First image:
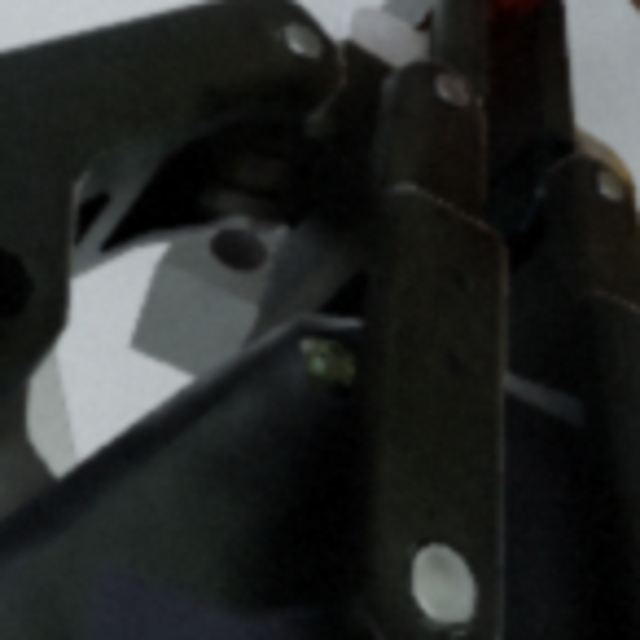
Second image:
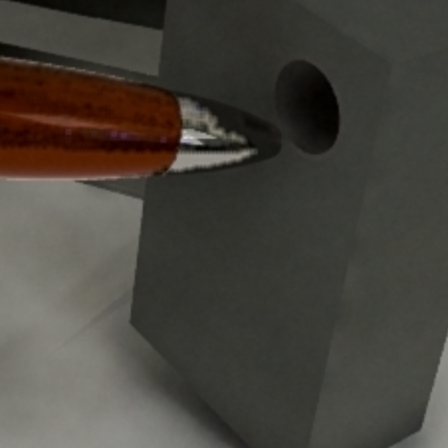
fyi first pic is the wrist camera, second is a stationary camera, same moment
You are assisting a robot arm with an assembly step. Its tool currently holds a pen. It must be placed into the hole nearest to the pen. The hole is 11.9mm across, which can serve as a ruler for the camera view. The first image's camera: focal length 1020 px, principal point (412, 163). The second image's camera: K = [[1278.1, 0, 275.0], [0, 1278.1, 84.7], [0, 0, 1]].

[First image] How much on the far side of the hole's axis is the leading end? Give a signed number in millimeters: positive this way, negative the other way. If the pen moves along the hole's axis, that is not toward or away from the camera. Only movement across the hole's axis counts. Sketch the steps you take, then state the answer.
The first image: leading end at (255, 226), hole at (239, 249)
The second image: leading end at (276, 141), hole at (306, 107)
Let g be the gap along the axis, d the offset away from the first image's camera, and s the offset to the right in the first image
s ≈ 1.2 mm
In the first image it looks 5.3 mm out along the axis: 0.75 g + 0.66 d = 5.3
In the second image it looks 2.9 mm across the axis (down is positive): 0.82 d - 0.57 s = 2.9
Solving: g = 3.2 mm, d = 4.4 mm
=> 4.4
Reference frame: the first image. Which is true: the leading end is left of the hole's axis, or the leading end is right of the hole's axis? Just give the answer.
right
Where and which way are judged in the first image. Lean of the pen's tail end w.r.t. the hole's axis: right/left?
right
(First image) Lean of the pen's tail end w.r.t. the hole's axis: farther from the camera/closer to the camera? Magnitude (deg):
closer, 14 degrees
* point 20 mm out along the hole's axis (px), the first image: (269, 172)
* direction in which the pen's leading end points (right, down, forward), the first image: [-0.57, 0.48, 0.67]
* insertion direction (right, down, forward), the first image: [-0.37, 0.75, 0.55]
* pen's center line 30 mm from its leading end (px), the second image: (39, 121)
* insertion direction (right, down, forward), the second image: [0.76, -0.23, 0.61]
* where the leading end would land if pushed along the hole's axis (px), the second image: (296, 135)
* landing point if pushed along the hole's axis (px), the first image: (250, 238)
